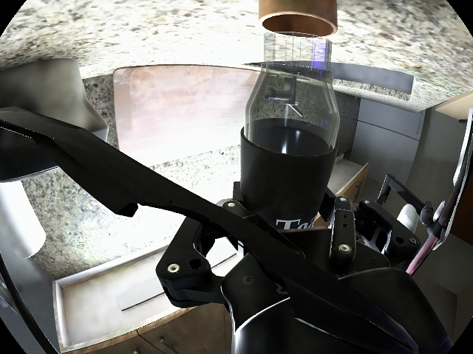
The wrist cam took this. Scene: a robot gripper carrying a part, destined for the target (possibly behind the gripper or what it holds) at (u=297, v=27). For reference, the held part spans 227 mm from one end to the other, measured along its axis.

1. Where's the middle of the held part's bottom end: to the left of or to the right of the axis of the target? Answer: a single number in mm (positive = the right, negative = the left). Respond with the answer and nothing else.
-0.1
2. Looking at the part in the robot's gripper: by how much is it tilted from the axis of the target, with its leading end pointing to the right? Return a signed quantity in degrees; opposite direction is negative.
0
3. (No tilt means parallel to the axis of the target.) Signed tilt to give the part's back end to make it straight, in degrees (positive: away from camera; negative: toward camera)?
-9°
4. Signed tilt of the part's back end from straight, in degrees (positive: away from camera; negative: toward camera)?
+9°
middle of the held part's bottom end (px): (297, 37)
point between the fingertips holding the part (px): (276, 187)
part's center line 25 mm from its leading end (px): (295, 76)
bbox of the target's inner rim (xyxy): [262, 14, 333, 37]
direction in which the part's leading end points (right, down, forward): [-0.01, -0.82, -0.58]
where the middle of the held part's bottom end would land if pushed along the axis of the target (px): (297, 27)
